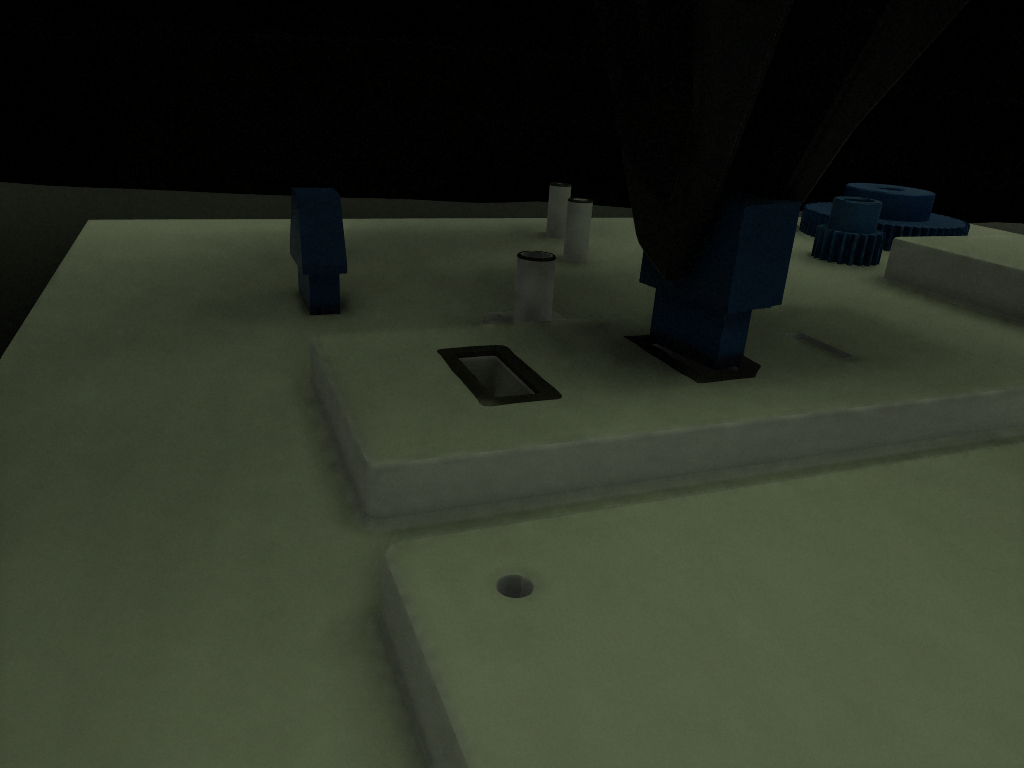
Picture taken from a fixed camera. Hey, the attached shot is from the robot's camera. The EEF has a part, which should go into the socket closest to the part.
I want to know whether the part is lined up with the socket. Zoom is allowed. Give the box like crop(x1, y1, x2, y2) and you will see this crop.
crop(580, 130, 870, 420)
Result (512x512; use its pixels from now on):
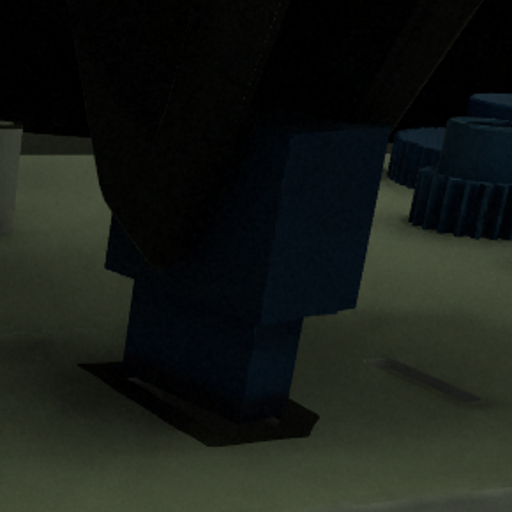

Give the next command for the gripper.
It's lined up and straight, so guide it straight in.
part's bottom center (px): x=208, y=391
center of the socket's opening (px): x=206, y=396
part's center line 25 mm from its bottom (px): x=247, y=132
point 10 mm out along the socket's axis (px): x=222, y=297
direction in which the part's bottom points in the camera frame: [-0.05, 0.93, 0.37]

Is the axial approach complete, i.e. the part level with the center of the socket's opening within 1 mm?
yes
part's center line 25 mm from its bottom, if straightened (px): x=248, y=132
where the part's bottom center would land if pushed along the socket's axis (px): x=207, y=395
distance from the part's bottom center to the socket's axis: 0 mm
